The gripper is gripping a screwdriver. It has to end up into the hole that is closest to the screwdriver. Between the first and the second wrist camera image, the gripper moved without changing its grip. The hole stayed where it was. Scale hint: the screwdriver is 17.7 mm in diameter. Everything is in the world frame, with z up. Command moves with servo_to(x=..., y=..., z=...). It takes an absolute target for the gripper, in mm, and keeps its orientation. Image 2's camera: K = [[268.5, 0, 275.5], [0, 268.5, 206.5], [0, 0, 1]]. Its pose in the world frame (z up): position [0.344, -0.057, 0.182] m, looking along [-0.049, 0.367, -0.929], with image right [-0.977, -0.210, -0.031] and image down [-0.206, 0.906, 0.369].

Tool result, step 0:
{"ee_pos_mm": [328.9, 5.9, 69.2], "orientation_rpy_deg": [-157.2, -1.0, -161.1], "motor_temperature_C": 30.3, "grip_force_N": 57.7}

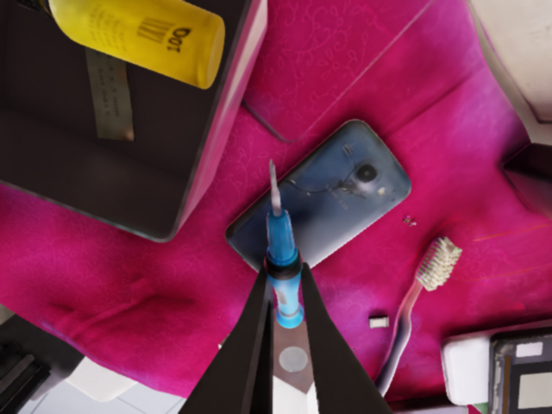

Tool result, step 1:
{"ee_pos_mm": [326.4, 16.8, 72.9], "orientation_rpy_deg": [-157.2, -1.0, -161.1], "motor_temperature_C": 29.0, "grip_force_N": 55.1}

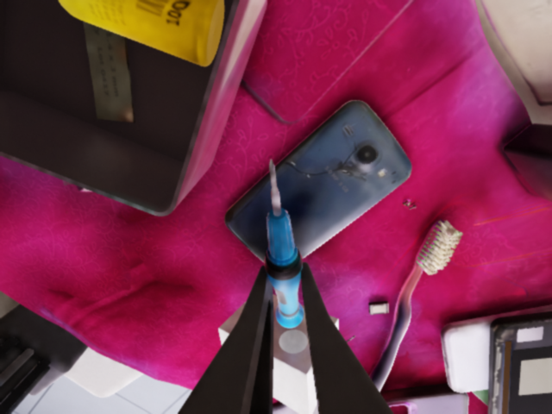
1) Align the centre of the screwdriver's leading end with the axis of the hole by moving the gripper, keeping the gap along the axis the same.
servo_to(x=325.4, y=16.5, z=74.9)
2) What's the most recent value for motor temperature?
29.0 C
